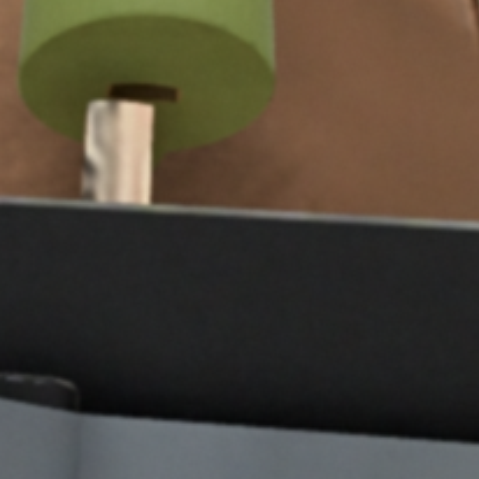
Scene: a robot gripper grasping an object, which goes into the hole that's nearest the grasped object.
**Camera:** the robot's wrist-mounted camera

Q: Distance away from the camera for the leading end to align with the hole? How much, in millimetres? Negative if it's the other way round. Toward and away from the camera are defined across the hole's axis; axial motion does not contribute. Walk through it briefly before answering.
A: Leading end at (120, 107), hole at (144, 91)
Gap along the axis ≈ 5.4 mm
Pushed straight in, it lands at (121, 84)
Its miss has a component of 6.9 px towards the camera
Scale that way ≈ 2.76 px/mm
Offset = 6.9 / 2.76 = 2.5 mm
So: 2.5
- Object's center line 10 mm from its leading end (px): (118, 153)
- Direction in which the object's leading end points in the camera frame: [0.07, -0.91, 0.40]
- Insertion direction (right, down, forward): [0.07, -0.91, 0.41]
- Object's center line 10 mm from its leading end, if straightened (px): (118, 153)
